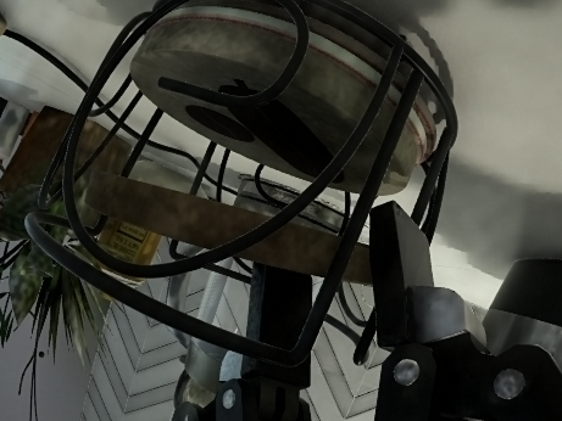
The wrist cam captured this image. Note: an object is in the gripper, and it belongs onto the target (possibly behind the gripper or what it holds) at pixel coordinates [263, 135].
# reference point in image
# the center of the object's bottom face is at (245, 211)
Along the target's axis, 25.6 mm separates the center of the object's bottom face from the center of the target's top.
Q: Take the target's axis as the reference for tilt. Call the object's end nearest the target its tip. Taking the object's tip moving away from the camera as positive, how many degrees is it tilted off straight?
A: -3.1°
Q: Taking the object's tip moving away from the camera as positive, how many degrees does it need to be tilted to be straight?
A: 3.1°
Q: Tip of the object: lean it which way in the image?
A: Right
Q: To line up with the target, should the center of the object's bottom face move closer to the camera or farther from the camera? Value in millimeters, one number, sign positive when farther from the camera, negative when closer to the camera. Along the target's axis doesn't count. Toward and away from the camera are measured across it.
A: 2.2
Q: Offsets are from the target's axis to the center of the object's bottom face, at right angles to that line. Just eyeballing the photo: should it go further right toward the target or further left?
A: It should go further left.
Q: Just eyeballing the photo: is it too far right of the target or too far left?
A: It's too far right.
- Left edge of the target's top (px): (131, 81)
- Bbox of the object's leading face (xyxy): [92, 169, 398, 254]
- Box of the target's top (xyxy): [128, 50, 408, 196]
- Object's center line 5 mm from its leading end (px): (241, 226)
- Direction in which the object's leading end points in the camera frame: [0.27, -0.96, -0.05]
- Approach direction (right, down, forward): [0.38, -0.93, 0.03]
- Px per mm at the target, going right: 3.0
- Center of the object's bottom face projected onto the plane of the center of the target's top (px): (277, 139)
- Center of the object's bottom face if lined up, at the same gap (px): (231, 205)
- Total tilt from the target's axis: 7.9°
